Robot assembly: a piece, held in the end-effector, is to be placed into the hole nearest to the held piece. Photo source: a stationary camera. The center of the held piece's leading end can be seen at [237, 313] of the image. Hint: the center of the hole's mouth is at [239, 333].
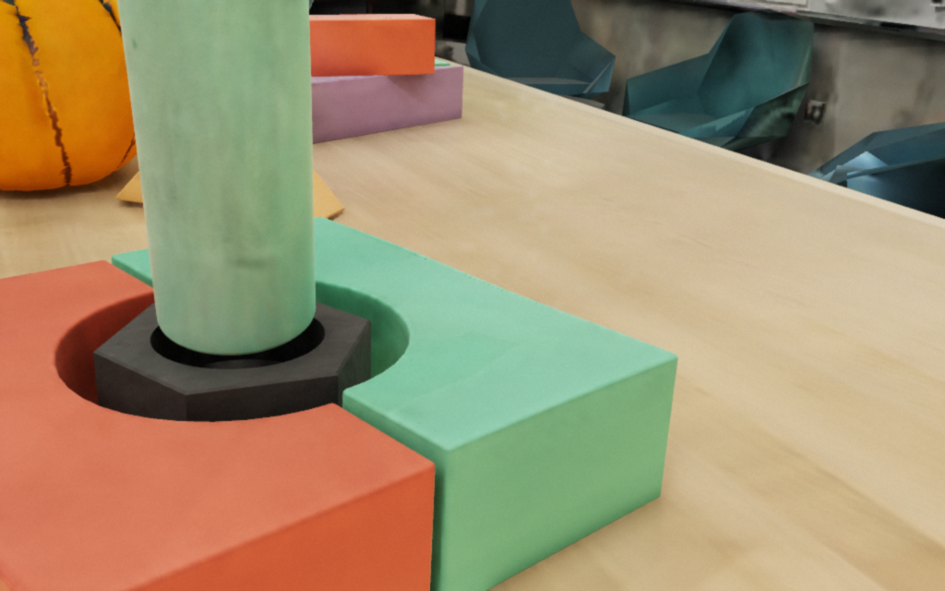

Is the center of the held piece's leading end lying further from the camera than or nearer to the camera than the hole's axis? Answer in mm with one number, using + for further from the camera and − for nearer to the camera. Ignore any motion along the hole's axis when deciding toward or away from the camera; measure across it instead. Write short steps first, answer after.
Leading end at [237, 313], hole at [239, 333]
Gap along the axis ≈ 5.6 mm
Pushed straight in, it lands at [238, 334]
Its miss has a component of 0.9 px nearer to the camera
Scale that way ≈ 1.56 px/mm
Offset = 0.9 / 1.56 = 0.6 mm
=> -0.6
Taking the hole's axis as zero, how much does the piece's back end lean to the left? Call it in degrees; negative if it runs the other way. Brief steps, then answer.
Leading end at [237, 313]
50 mm back along its center line: [223, 118]
If it were straight, that would be at [229, 105]
The difference has a component of 6.5 px to the left
At about 4.69 px/mm, that's 6.5 / 4.69 = 1.4 mm
Its back end leans asin(1.4 / 50) = 2° that way, so its leading end points to the right
=> 2
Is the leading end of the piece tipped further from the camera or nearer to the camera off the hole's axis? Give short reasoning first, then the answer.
If it were straight, the piece would be seen about 69° from end-on
It's seen about 57° from end-on
Its back end leans 69 - 57 = 12° nearer to the camera, so its leading end points further from the camera
=> Further
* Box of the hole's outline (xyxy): [150, 304, 324, 369]
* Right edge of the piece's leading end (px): [315, 308]
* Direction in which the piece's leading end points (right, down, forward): [-0.06, 0.85, 0.53]
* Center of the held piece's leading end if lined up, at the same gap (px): [238, 312]
